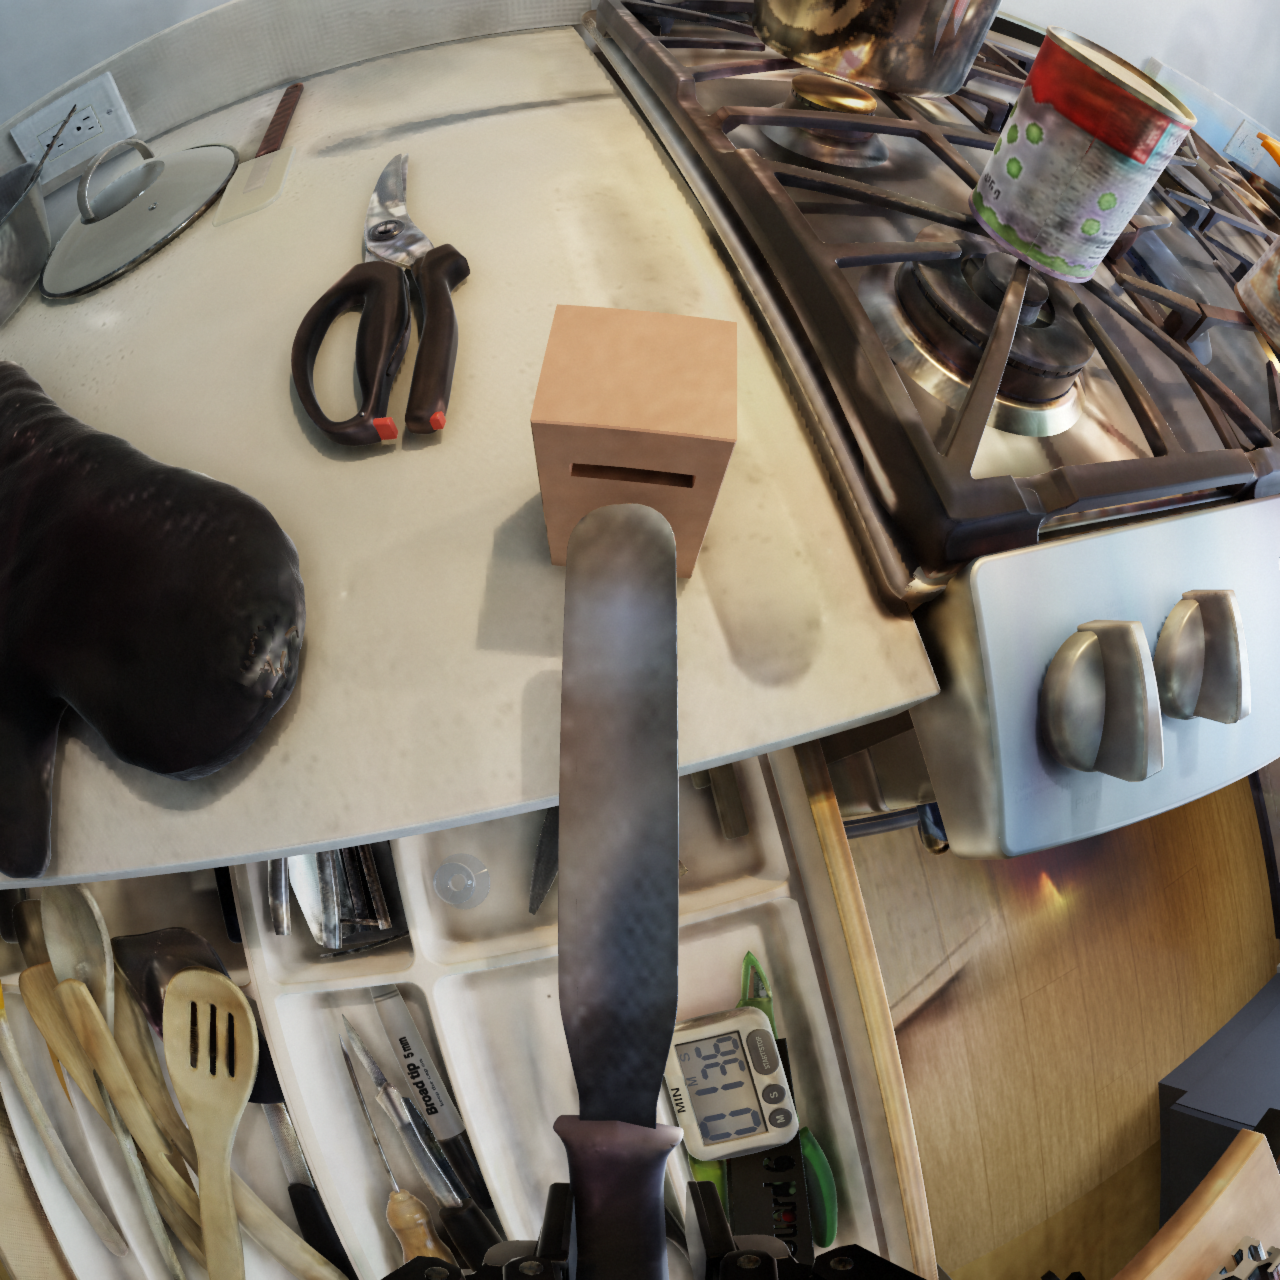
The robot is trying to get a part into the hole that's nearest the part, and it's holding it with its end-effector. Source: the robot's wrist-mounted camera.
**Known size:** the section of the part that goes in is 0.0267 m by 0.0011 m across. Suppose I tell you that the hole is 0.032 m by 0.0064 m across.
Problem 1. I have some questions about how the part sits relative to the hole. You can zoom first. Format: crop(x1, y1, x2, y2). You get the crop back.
crop(380, 240, 980, 840)
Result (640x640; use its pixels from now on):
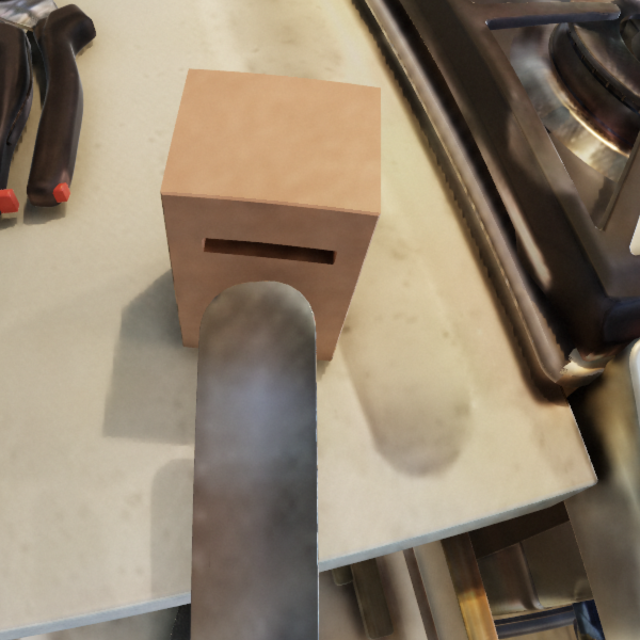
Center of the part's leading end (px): (256, 282)
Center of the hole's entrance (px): (268, 250)
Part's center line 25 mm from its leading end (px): (255, 388)
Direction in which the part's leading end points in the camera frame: [-0.01, -0.98, 0.18]
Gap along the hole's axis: 10 mm
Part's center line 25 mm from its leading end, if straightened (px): (245, 383)
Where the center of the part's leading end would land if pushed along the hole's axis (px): (260, 243)
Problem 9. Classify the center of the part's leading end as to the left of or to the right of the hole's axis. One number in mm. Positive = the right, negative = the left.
-2
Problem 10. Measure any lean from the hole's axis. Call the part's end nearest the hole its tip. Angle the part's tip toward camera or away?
away
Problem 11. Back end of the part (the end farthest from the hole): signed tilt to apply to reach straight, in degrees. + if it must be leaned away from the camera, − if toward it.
-8°
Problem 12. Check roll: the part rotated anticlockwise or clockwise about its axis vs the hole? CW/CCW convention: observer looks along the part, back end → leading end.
Anticlockwise
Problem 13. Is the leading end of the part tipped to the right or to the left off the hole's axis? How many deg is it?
6° left
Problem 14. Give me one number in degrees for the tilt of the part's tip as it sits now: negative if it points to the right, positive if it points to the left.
+6°
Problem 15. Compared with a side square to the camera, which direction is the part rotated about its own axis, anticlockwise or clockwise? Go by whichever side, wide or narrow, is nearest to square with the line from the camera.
Anticlockwise
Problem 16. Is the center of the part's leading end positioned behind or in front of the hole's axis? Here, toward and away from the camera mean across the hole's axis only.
In front
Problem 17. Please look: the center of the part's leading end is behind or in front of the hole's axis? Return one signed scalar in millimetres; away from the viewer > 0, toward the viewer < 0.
-3
